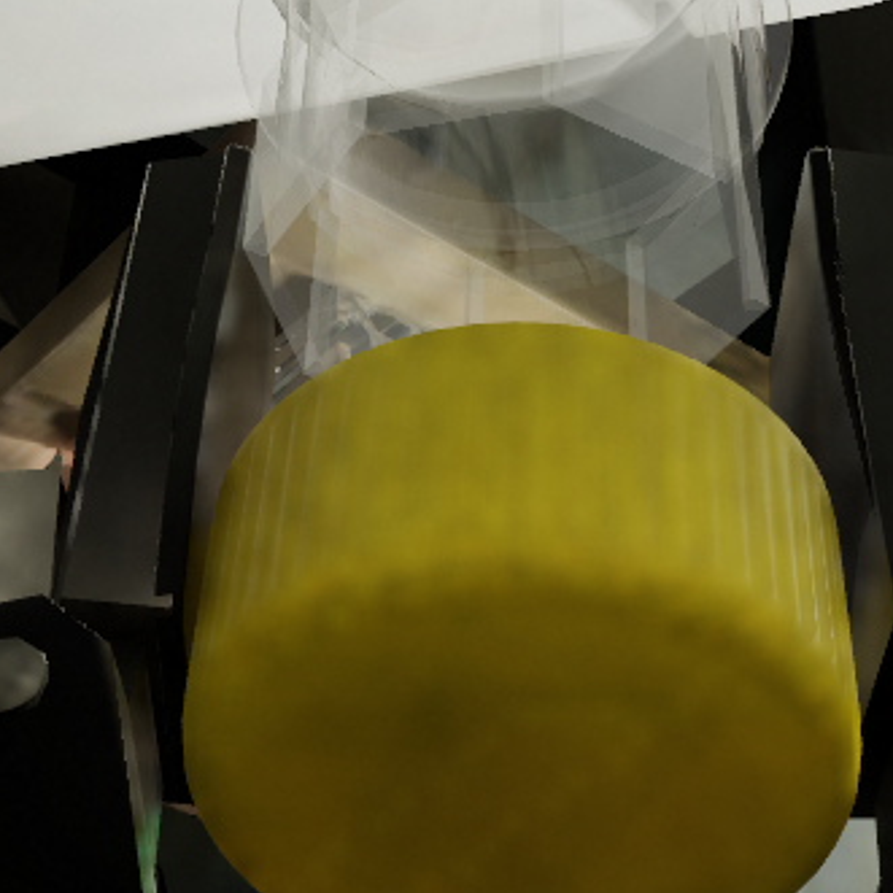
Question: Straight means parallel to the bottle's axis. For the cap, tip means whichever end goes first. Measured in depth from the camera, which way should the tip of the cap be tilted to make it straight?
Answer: Toward the camera
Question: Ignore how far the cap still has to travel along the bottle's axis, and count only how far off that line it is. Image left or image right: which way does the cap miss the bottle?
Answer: Image right
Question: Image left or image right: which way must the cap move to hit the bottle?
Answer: Image left
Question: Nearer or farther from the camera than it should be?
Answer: farther
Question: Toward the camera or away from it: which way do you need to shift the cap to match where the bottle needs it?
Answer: Toward
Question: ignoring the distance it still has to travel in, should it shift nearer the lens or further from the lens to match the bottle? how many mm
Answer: nearer the lens, 11.1 mm
